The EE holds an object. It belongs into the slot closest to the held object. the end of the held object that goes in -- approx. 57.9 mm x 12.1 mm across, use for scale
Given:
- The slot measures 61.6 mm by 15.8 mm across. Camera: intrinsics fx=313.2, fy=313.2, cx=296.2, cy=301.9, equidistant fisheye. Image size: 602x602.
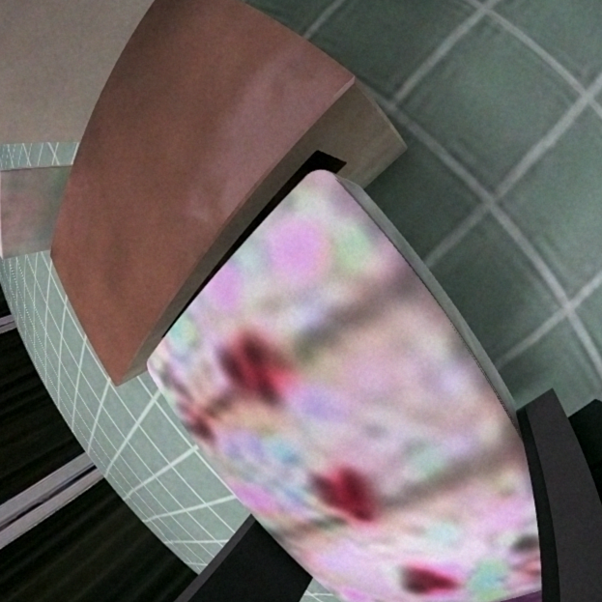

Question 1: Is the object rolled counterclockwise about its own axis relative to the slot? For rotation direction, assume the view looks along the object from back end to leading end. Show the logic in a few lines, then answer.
Across its leading end, its midline runs from [163, 355] to [330, 169]
Matched to the slot, that would run from [166, 354] to [328, 168]
So it's rolled about 2° clockwise
So: No
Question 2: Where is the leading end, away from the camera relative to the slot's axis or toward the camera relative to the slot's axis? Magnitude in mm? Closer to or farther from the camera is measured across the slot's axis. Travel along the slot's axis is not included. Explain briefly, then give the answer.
Leading end at [222, 284], slot at [238, 260]
Gap along the axis ≈ 5.6 mm
Pushed straight in, it lands at [205, 261]
Its miss has a component of 18.1 px toward the camera
Scale that way ≈ 1.57 px/mm
Offset = 18.1 / 1.57 = 11.5 mm
So: Toward, 11.5 mm
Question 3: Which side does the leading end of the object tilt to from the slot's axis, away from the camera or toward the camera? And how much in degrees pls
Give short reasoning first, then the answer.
If it were straight, the object would be seen about 74° from end-on
It's seen about 72° from end-on
Its back end leans 74 - 72 = 2° toward the camera, so its leading end points away from the camera
So: Away, 2°
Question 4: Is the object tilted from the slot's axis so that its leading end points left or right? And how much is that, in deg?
Right, 2°
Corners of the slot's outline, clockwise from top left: [316, 149], [347, 162], [200, 320], [160, 338]
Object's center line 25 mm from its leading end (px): [302, 398]
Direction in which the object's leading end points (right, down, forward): [-0.59, -0.80, 0.14]
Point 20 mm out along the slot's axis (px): [292, 331]
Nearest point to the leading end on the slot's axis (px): [253, 279]
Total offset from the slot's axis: 12.9 mm
